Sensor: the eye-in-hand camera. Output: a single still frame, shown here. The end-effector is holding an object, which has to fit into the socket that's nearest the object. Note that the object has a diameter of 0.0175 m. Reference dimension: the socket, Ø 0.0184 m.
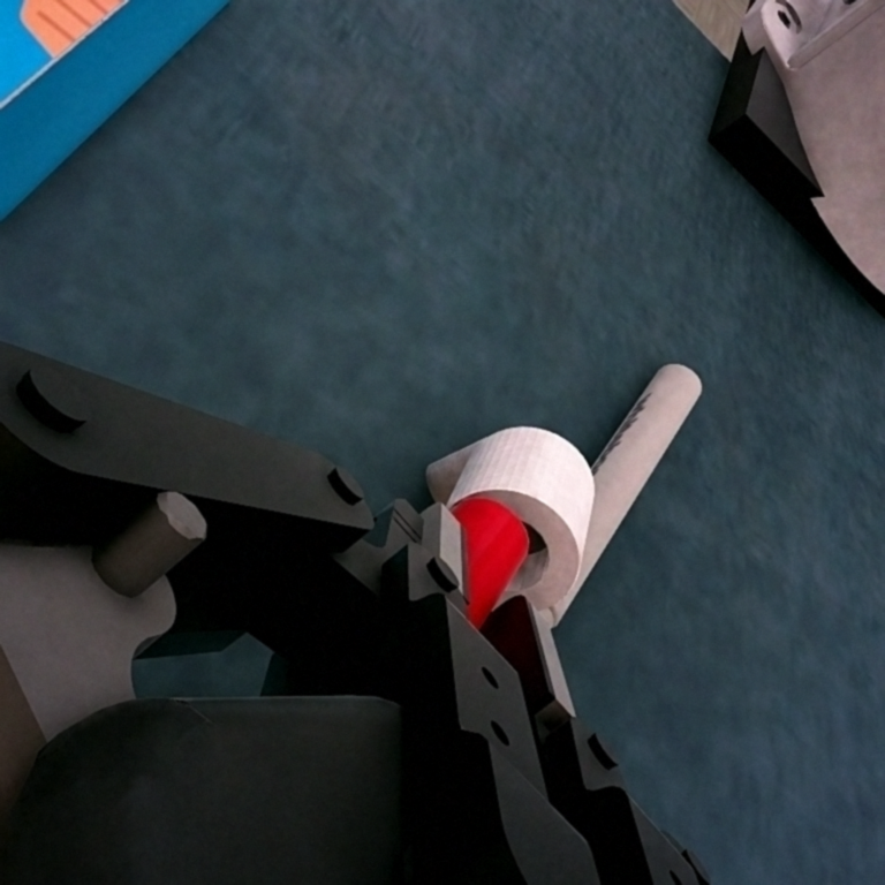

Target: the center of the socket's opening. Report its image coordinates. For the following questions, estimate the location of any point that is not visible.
(505, 554)

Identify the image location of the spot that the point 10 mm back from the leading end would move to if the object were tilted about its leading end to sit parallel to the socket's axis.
(480, 557)

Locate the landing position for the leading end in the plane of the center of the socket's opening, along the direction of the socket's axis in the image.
(493, 523)

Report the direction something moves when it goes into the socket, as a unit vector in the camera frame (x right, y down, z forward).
[0.25, -0.43, 0.87]

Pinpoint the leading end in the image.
(490, 530)

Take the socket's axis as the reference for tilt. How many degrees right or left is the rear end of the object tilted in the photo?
10.4° left.

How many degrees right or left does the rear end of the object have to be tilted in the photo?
10.4° right.

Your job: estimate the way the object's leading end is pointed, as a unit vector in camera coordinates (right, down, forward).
[0.45, -0.50, 0.74]

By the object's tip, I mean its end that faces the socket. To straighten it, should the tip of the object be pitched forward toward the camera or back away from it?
The tip should be pitched back away from the camera.

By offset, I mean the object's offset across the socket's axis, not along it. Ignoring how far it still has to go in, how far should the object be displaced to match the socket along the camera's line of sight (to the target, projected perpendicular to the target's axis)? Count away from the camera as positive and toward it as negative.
+6.2 mm

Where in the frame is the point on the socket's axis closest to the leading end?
(502, 561)

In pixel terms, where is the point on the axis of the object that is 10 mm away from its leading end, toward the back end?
(470, 560)

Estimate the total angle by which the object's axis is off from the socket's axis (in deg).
14.5
